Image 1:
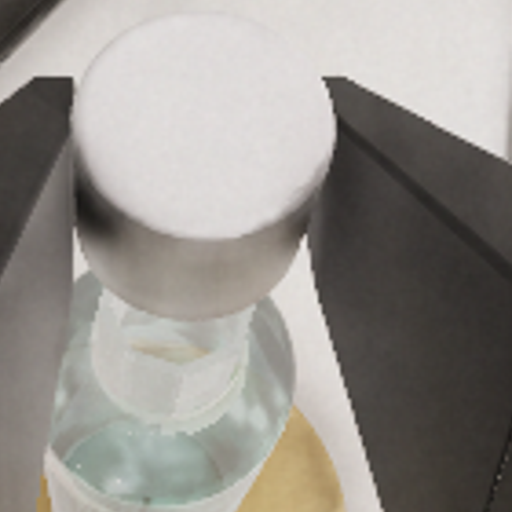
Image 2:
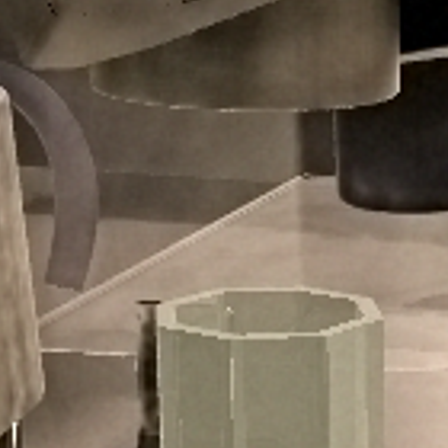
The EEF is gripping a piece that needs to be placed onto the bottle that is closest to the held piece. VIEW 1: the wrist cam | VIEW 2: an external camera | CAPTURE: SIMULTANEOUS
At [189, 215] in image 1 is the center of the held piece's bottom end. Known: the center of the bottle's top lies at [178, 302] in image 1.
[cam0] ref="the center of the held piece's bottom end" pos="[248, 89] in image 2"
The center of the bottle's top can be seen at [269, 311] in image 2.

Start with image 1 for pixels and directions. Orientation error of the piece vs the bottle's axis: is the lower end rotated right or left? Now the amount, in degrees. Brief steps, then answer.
Lower end at [189, 215]
20 mm back along its center line: [204, 120]
If it were straight, that would be at [206, 115]
The difference has a component of 1.5 px left
At about 11.81 px/mm, that's 1.5 / 11.81 = 0.1 mm
Its back end leans asin(0.1 / 20) = 0° that way
Answer: 0°
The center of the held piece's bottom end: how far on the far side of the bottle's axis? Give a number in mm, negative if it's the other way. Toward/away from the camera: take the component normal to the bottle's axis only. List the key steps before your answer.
Image 1: lower end at [189, 215], bottle at [178, 302]
Image 2: lower end at [248, 89], bottle at [269, 311]
Let g be the gap along the axis, d the offset away from image 1's camera, and s the offset to the right in image 1
s ≈ -0.5 mm
In image 1 it looks 8.9 mm out along the axis: 0.36 g + 0.93 d + 0.01 s = 8.9
In image 2 it looks 17.2 mm out along the axis: 0.97 g + 0.23 d + 0.06 s = 17.2
Solving: g = 17.1 mm, d = 3.0 mm
Answer: 3.0
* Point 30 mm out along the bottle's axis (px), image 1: [200, 185]
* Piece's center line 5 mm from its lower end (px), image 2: [247, 24]
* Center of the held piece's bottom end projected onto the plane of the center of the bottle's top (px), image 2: [253, 303]
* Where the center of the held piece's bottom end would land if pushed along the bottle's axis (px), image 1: [178, 277]
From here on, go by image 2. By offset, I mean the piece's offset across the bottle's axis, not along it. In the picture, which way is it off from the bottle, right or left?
left
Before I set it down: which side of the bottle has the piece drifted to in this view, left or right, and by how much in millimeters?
Left, 1.2 millimeters
